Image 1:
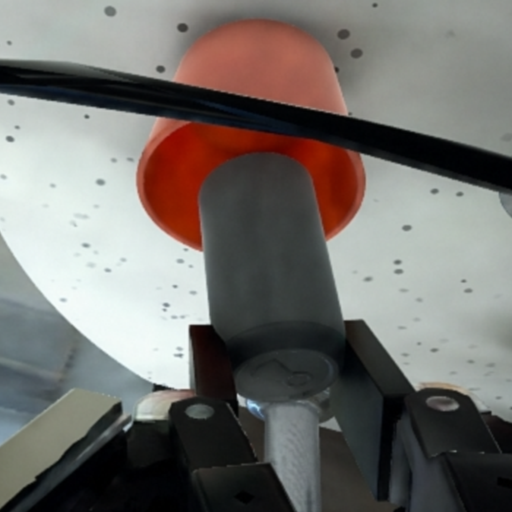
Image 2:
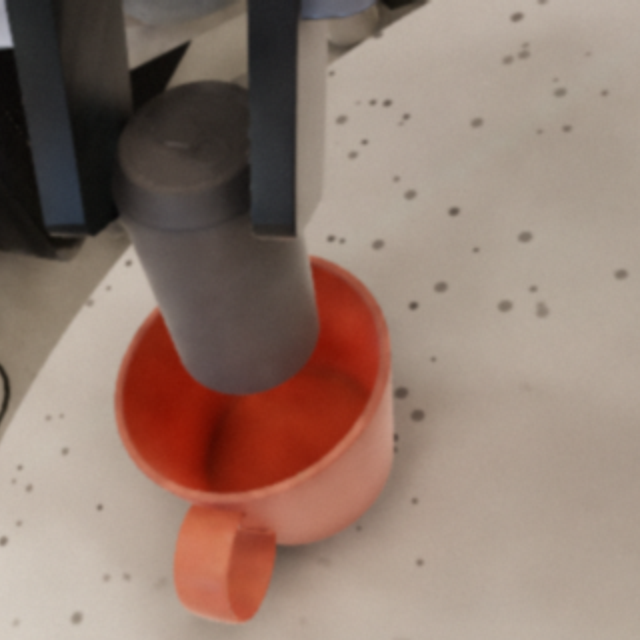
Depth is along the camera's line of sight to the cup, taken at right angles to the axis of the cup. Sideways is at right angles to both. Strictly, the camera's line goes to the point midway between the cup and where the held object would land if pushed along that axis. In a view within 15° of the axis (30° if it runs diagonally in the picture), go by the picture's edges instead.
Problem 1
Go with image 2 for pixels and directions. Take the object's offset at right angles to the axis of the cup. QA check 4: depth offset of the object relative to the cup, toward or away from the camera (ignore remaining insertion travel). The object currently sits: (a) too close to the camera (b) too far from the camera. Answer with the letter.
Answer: b
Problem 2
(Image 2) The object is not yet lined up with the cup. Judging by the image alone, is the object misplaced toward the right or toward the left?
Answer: Toward the right
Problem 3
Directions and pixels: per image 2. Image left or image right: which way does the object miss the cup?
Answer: Image right
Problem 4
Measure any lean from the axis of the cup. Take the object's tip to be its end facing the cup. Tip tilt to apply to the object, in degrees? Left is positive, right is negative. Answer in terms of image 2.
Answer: -8°
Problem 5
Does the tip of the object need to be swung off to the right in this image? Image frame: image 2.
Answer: Yes.
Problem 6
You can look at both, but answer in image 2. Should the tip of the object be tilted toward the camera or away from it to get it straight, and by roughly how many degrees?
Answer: Toward the camera, 4°
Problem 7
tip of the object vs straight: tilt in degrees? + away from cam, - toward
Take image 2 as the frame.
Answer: +4°
